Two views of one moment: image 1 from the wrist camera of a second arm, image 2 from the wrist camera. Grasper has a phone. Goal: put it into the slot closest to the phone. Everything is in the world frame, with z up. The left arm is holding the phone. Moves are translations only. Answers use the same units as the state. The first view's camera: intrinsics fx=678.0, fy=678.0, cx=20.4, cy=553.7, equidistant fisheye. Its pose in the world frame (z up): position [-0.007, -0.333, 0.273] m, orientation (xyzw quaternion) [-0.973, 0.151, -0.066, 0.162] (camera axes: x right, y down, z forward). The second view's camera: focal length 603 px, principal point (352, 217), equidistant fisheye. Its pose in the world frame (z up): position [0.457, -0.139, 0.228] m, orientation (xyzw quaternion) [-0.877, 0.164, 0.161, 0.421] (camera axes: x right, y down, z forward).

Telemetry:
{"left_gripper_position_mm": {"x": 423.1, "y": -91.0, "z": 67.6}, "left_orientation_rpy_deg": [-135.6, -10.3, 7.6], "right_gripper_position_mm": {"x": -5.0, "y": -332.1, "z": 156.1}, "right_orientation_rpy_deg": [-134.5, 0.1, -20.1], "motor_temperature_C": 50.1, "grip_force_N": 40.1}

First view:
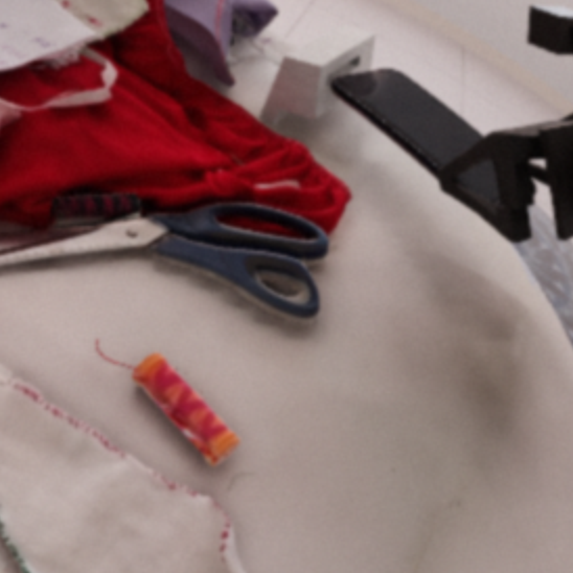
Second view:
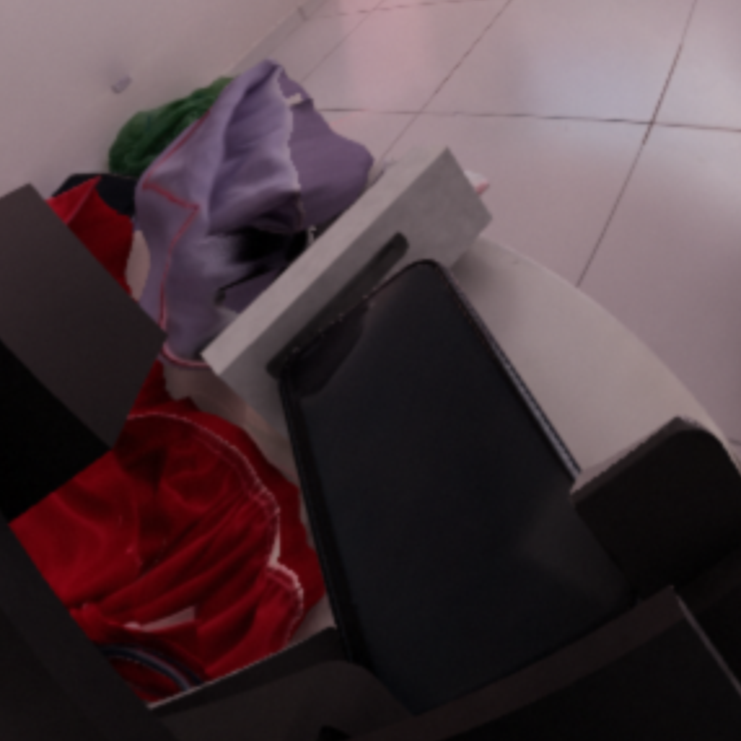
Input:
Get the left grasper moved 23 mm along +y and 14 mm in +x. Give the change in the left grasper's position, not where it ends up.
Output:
{"x": 14.0, "y": 23.0, "z": 0.0}
